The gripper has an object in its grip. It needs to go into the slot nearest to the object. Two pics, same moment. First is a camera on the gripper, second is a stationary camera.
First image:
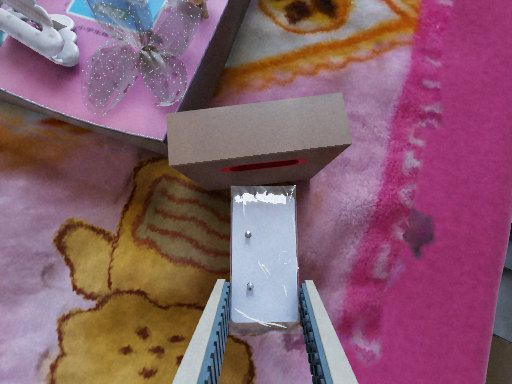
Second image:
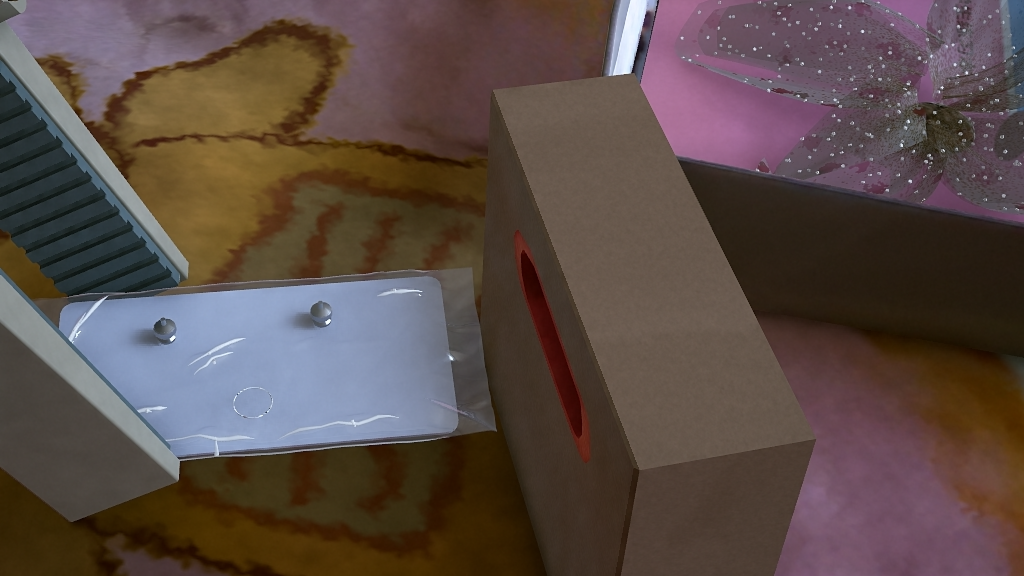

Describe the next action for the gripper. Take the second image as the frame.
Tilt the object's rear end 5 deg down in the image and 5 deg closer to the camera, pivoting on its leading end. Shift the object 2.7 mm closer to the camera. Then slide it straight in.
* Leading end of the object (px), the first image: (263, 185)
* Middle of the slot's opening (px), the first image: (264, 165)
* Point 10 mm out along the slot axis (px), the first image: (266, 182)
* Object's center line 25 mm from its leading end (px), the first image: (263, 228)
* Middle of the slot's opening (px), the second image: (549, 338)
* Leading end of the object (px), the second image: (484, 346)
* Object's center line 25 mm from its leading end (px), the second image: (342, 356)
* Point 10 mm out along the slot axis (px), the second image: (494, 346)
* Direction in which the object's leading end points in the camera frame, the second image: [0.99, -0.07, 0.11]
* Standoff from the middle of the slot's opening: 11.3 mm
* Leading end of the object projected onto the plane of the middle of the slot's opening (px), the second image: (546, 336)
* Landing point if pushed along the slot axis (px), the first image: (260, 166)

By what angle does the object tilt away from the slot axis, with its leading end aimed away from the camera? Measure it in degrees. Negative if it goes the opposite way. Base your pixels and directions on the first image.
-1
